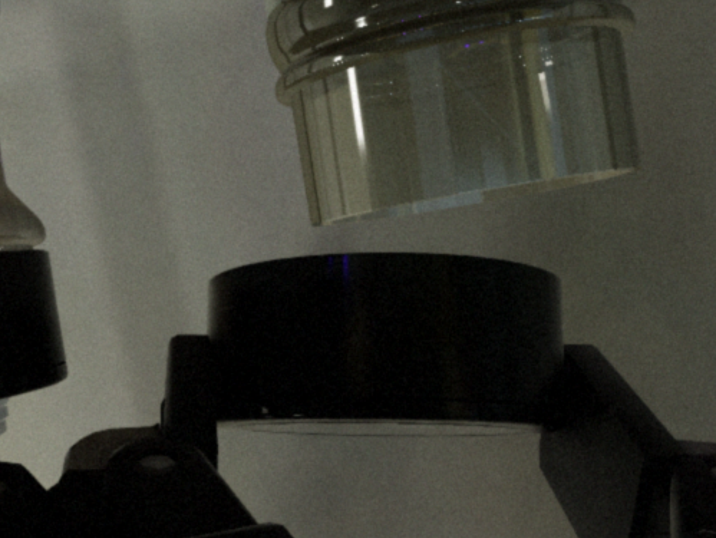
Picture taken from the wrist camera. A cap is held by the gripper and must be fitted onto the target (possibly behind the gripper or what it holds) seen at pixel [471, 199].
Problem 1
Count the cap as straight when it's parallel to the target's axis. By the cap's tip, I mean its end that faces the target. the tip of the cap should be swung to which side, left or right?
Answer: left
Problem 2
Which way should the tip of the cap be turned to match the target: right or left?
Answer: Left
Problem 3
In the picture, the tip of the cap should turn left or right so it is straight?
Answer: left
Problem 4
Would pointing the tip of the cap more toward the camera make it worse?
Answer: No
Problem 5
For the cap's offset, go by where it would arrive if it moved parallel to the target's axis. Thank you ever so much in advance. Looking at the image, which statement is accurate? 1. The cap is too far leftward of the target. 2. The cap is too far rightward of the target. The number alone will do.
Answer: 1
